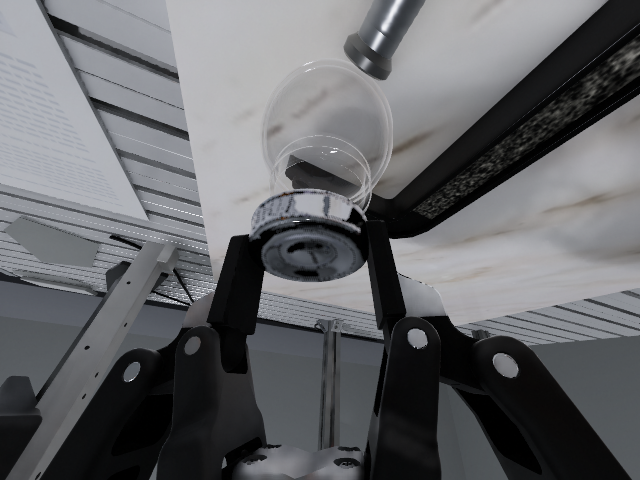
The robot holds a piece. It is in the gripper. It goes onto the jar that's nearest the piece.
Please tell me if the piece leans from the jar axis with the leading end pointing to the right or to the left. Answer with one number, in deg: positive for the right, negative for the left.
-4

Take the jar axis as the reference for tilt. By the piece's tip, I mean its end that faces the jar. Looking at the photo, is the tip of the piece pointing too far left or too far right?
It's pointing too far left.

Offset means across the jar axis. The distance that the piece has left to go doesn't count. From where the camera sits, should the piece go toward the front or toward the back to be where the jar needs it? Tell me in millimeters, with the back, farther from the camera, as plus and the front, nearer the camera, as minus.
-7 mm

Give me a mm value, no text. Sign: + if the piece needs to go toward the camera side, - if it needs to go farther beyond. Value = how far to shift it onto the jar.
7

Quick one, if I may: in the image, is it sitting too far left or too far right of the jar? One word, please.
left

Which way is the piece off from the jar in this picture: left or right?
left
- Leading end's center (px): (310, 232)
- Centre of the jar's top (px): (319, 201)
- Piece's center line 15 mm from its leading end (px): (308, 260)
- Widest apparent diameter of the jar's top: 103 px
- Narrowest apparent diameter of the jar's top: 75 px
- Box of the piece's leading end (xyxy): [251, 187, 367, 260]
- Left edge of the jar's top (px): (268, 194)
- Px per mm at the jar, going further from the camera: 1.5
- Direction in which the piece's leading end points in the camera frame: [0.01, -0.82, 0.58]
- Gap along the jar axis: 14 mm
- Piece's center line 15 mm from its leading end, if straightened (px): (306, 260)
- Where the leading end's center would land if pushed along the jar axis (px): (313, 210)
